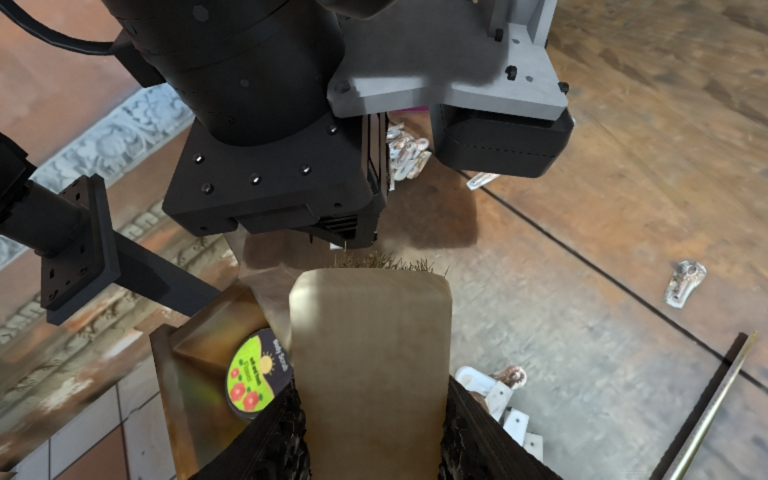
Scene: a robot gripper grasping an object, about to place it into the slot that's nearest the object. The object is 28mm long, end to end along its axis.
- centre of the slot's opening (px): (310,232)
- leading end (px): (330,243)
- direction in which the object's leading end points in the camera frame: [-0.96, 0.19, 0.20]
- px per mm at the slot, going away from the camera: 0.8
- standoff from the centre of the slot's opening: 1.03 cm
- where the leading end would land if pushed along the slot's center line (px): (314,247)
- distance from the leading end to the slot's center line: 0.91 cm
